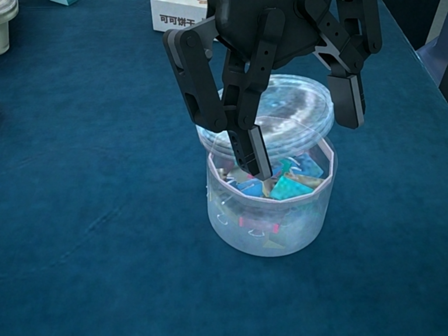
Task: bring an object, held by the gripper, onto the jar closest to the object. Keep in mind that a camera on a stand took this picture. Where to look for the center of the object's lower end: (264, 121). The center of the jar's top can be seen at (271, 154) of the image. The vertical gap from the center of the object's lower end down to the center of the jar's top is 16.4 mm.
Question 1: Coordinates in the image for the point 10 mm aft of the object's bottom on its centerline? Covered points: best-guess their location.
(262, 110)

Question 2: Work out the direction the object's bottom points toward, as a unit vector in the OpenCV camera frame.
[0.20, 0.78, 0.60]

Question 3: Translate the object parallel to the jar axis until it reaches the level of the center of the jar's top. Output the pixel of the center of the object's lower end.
(263, 138)

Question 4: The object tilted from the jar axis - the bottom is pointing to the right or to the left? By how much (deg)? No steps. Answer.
Right, 13 degrees

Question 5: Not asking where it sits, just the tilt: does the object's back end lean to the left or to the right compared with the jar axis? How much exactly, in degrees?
Left, 13 degrees

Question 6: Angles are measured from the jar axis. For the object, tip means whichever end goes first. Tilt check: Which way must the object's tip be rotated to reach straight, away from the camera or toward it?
The tip must be rotated 5° away from the camera.

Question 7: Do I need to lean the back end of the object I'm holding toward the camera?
Yes.

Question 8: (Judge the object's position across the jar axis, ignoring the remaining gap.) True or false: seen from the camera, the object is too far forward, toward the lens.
False

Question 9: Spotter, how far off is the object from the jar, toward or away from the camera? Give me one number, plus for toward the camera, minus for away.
-18.2 mm

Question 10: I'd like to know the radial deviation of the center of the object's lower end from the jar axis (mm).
19.6 mm

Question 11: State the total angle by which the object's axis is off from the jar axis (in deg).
14 degrees
